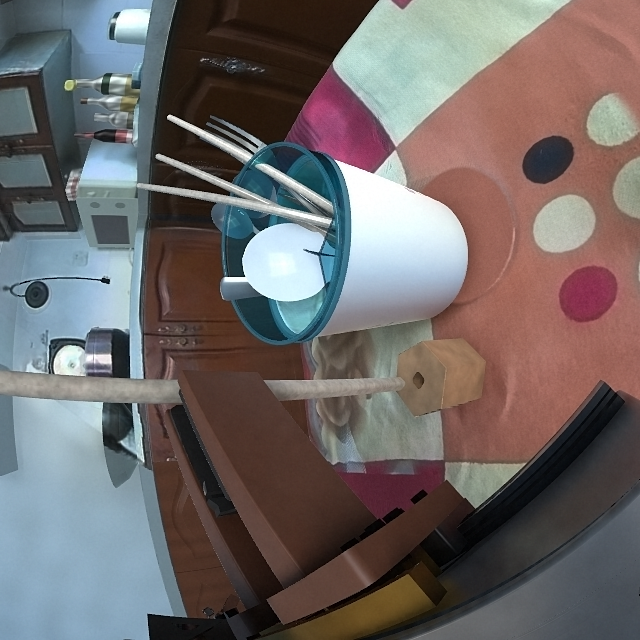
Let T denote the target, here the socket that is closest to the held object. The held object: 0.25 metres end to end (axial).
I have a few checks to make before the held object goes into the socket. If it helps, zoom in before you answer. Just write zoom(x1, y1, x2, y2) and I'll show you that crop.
zoom(360, 310, 490, 440)
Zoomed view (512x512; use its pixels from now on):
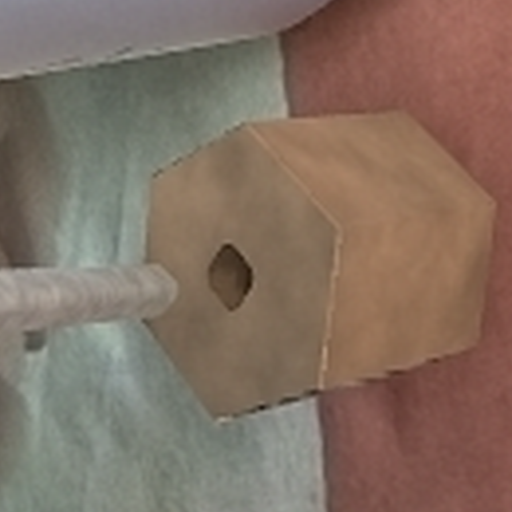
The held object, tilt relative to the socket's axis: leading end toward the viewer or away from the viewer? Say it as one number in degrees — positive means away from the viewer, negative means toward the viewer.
21
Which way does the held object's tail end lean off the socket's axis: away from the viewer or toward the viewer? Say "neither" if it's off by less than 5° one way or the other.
toward
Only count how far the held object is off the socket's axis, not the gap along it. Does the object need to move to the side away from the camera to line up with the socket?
Yes
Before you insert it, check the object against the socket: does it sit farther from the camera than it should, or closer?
Closer
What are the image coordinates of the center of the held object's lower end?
(157, 289)
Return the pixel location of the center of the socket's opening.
(230, 277)
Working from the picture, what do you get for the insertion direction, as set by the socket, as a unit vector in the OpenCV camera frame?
[0.89, 0.00, 0.46]
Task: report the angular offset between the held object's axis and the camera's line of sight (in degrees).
28°
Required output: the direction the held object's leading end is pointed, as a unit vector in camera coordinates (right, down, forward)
[0.67, 0.12, 0.73]
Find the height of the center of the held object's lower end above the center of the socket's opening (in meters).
0.0214 m
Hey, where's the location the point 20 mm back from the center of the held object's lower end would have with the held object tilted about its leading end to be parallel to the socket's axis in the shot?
(51, 306)
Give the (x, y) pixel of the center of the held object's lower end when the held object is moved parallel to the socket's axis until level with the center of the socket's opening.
(257, 273)
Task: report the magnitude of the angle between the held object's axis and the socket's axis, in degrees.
21°
